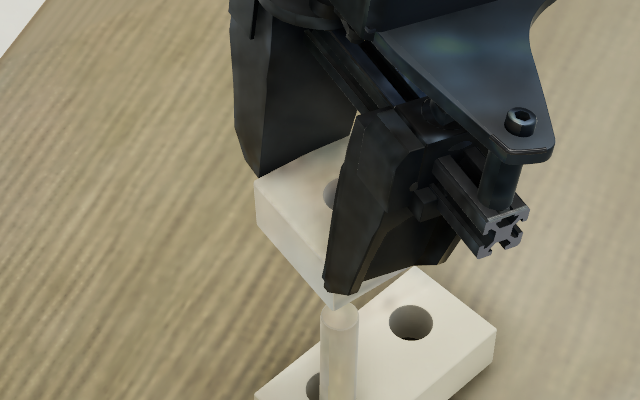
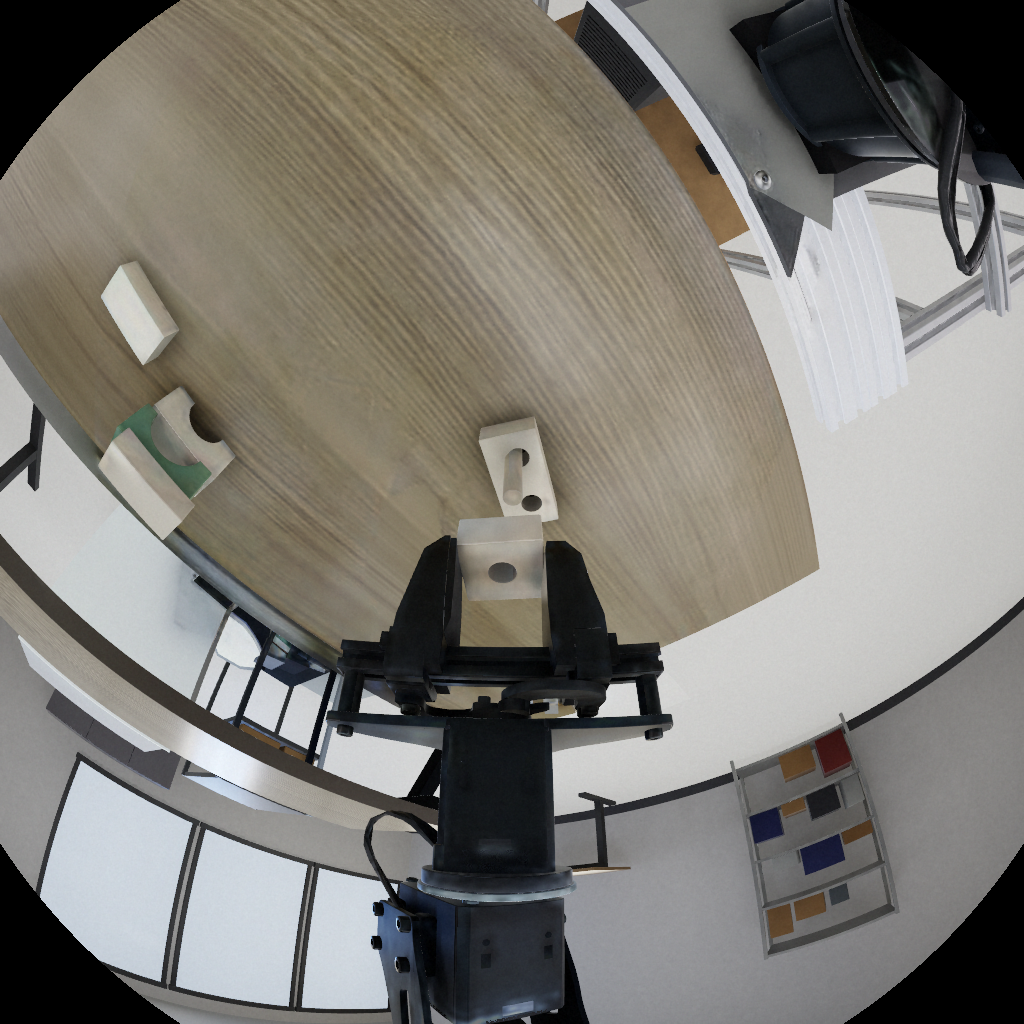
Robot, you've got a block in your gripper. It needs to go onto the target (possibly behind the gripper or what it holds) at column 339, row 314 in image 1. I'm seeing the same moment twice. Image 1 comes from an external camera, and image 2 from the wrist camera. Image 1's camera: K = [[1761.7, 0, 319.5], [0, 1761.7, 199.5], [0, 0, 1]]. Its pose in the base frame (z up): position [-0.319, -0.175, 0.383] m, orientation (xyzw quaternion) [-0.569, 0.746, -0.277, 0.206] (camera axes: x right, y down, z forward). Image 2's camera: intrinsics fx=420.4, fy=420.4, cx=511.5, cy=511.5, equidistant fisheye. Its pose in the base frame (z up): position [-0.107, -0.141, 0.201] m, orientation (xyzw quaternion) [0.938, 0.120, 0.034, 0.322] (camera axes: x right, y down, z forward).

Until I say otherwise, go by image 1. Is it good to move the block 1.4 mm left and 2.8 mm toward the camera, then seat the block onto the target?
No. That move goes the wrong way. Move the block 1.4 mm left and 2.8 mm away from the camera. Then slide it straight on.
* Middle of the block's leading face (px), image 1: [348, 237]
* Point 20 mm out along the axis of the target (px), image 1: [341, 261]
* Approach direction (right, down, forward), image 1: [-0.01, 0.65, 0.76]
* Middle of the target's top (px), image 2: [512, 498]
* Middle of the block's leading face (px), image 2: [503, 546]
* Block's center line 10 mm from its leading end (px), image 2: [503, 563]
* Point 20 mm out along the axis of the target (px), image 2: [512, 526]
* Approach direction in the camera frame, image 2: [0.01, -0.61, 0.79]
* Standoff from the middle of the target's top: 32.3 mm
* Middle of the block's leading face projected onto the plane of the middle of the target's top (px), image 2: [505, 497]
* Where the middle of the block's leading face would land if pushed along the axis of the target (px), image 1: [345, 324]
